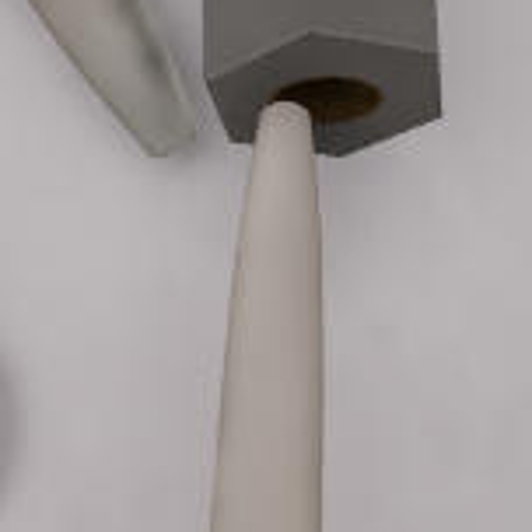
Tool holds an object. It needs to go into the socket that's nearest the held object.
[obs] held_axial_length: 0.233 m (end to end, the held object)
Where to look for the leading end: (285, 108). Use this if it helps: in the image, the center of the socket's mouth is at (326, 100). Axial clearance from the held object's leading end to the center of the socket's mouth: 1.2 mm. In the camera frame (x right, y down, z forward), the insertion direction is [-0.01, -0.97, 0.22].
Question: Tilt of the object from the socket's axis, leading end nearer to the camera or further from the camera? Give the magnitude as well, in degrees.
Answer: further, 6 deg
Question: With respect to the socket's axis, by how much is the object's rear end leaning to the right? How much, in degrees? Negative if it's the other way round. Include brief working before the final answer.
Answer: Leading end at (285, 108)
50 mm back along its center line: (272, 417)
If it were straight, that would be at (294, 429)
The difference has a component of 20.9 px to the left
At about 7.15 px/mm, that's 20.9 / 7.15 = 2.9 mm
Its rear end leans asin(2.9 / 50) = 3° that way, so its leading end points to the right
So: -3
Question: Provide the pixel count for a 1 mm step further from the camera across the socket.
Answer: 3.3
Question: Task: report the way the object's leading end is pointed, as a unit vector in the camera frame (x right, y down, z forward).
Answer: [0.06, -0.95, 0.32]
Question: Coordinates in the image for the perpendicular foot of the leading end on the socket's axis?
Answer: (327, 108)
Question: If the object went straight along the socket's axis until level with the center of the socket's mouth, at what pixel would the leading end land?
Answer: (285, 101)
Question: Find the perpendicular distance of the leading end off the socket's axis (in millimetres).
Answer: 6.3 mm
